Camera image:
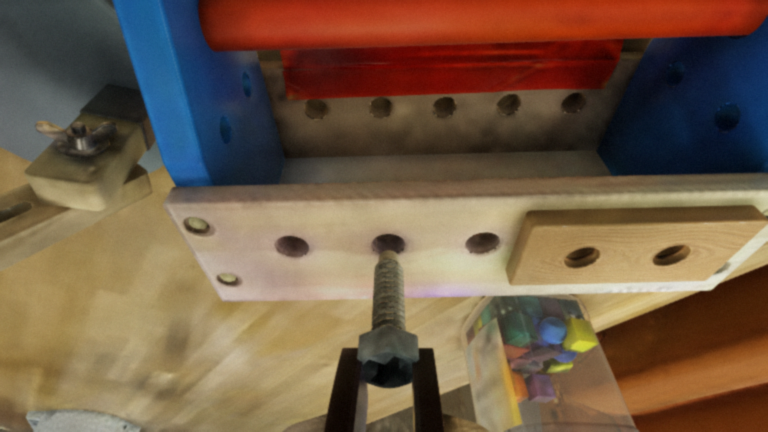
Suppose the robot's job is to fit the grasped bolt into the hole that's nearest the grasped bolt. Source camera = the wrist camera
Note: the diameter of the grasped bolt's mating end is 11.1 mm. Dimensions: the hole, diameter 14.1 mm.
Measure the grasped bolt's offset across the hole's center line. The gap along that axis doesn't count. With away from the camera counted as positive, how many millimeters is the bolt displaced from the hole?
-1.5 mm
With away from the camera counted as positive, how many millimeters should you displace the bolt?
1.5 mm
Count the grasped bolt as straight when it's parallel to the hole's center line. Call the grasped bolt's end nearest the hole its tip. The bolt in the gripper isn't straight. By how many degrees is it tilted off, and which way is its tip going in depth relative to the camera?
11.5°, tip away from the camera
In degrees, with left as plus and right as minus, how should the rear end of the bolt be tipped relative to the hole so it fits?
-1.7°
